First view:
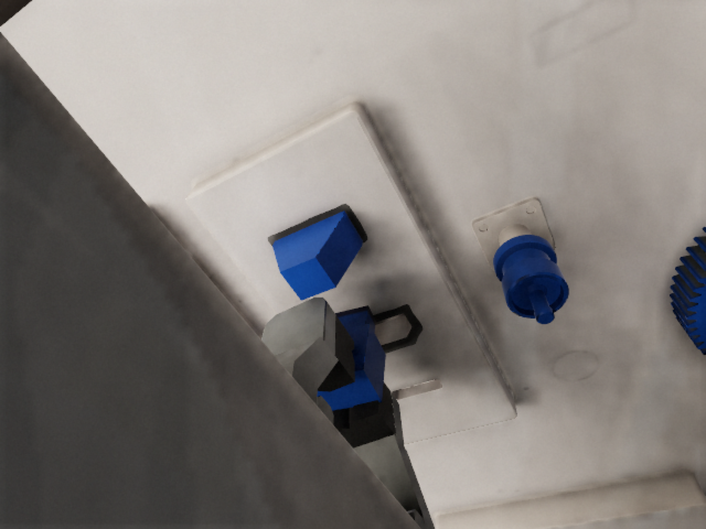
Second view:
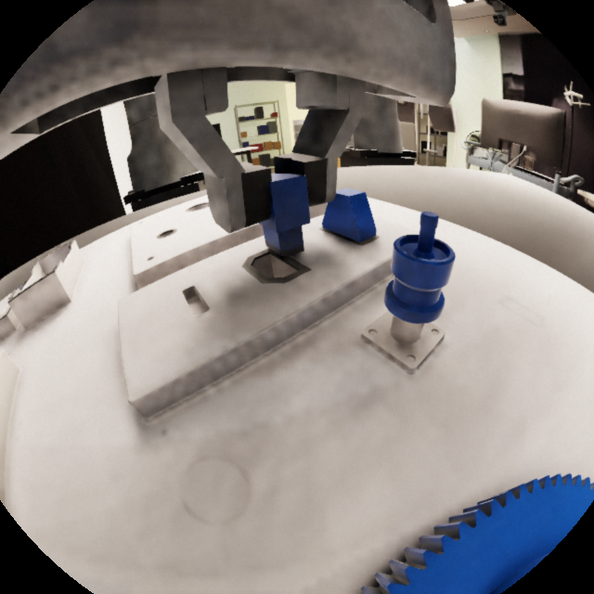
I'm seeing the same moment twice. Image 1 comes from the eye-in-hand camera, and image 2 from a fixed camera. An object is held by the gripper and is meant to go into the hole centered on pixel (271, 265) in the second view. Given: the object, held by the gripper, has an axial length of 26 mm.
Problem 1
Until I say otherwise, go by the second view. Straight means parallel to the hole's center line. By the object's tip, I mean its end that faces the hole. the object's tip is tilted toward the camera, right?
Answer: yes
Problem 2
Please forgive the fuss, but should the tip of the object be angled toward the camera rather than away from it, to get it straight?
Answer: No
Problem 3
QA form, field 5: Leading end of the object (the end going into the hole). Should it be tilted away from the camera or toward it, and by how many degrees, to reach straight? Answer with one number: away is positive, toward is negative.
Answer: 2.2°
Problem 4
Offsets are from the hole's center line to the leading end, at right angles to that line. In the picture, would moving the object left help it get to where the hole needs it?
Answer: Yes
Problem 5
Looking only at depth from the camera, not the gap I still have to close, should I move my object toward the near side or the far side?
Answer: Toward the near side.
